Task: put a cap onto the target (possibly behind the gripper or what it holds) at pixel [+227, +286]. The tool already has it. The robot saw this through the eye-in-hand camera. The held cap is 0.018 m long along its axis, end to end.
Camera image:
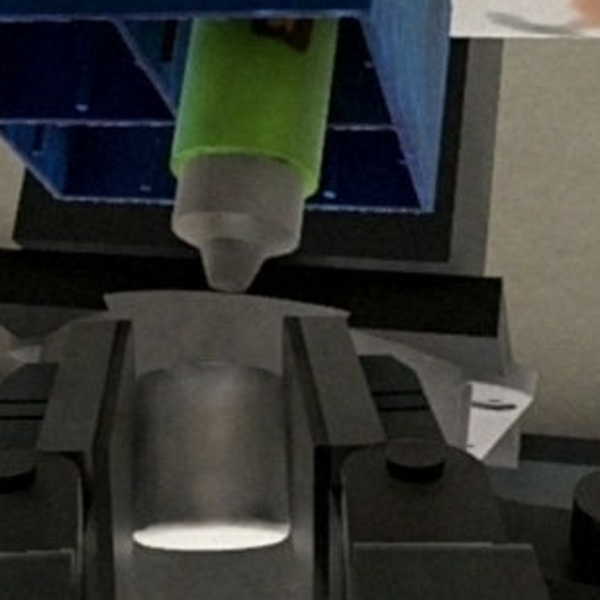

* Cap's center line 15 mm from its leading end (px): [210, 510]

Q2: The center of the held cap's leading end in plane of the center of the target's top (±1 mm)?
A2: No
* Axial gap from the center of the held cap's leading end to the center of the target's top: 10.8 mm

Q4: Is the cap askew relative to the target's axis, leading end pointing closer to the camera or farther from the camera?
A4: Farther

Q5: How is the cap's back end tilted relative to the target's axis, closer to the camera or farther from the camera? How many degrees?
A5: Closer, 2 deg
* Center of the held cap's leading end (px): [208, 382]
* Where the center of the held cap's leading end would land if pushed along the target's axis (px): [220, 294]
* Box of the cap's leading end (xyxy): [132, 362, 284, 400]

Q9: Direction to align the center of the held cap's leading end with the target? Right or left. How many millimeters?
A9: Right, 0.7 mm

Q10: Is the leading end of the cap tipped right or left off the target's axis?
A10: Left

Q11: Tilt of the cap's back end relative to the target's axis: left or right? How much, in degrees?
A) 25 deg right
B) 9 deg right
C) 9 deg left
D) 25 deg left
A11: B

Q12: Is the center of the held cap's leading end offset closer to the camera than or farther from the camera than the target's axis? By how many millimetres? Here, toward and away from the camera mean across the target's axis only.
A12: Farther, 3.9 mm
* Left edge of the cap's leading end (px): [131, 383]
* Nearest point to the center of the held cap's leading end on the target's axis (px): [215, 375]
